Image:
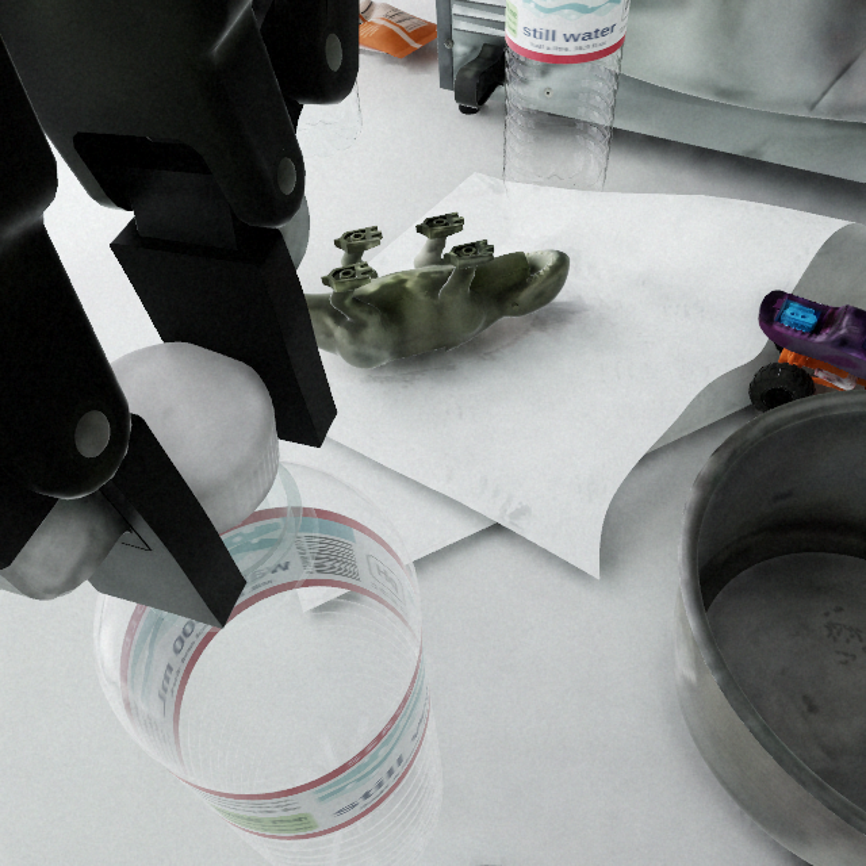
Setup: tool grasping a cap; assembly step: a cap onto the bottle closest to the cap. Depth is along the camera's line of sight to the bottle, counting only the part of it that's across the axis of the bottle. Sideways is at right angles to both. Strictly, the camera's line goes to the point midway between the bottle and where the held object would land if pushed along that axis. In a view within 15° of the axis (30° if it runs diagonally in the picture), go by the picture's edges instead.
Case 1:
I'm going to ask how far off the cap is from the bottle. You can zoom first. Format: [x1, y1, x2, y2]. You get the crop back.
[0, 310, 350, 660]
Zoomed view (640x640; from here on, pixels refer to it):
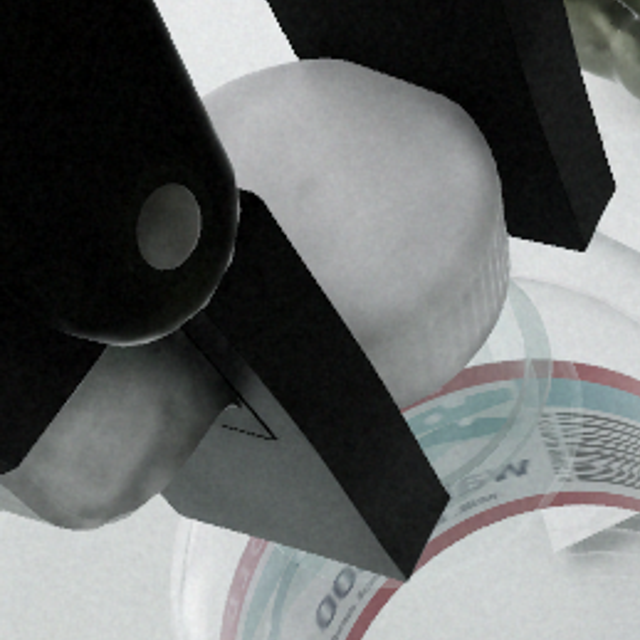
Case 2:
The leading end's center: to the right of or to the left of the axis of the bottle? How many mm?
left, 0.1 mm
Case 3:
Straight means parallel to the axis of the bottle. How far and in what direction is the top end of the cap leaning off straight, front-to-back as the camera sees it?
8.8° toward the camera
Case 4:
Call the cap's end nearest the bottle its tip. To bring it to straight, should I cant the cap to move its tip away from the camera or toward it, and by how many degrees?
Tip toward the camera, 8.8°
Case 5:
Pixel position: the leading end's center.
[335, 271]
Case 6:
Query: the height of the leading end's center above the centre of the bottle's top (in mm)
15.5 mm
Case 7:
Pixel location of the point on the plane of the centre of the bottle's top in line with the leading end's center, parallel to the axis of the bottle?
[389, 375]
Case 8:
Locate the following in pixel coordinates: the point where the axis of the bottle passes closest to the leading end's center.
[337, 272]
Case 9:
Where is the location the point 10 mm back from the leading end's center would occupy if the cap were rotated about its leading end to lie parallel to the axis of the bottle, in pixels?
[294, 191]
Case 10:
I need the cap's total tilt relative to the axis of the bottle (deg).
10.4 deg
